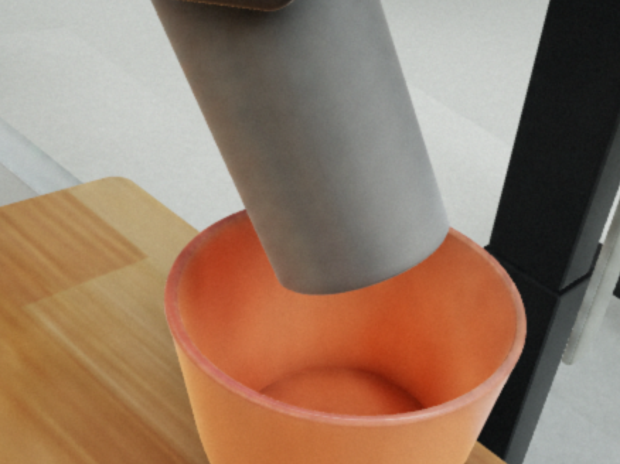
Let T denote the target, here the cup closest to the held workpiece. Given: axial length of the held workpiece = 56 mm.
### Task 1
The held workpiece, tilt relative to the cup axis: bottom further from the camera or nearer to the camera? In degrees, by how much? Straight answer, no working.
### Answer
Nearer, 11 deg
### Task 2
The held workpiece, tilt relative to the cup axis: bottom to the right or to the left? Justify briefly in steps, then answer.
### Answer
Bottom at (365, 250)
30 mm back along its center line: (291, 57)
If it were straight, that would be at (387, 66)
The difference has a component of 99.3 px to the left
At about 7.69 px/mm, that's 99.3 / 7.69 = 12.9 mm
Its tail end leans asin(12.9 / 30) = 25° that way, so its bottom points to the right
So: Right
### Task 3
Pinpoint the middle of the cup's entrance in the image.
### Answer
(356, 291)
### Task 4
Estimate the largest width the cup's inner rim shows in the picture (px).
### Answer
339 px
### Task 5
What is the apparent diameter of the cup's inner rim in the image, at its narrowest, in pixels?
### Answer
209 px
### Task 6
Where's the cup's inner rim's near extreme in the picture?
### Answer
(341, 413)
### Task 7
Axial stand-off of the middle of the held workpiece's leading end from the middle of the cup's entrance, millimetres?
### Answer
8.7 mm
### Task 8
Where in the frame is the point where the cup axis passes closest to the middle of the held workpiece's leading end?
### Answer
(361, 248)
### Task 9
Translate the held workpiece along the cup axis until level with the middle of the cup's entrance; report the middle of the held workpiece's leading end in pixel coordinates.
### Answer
(359, 293)
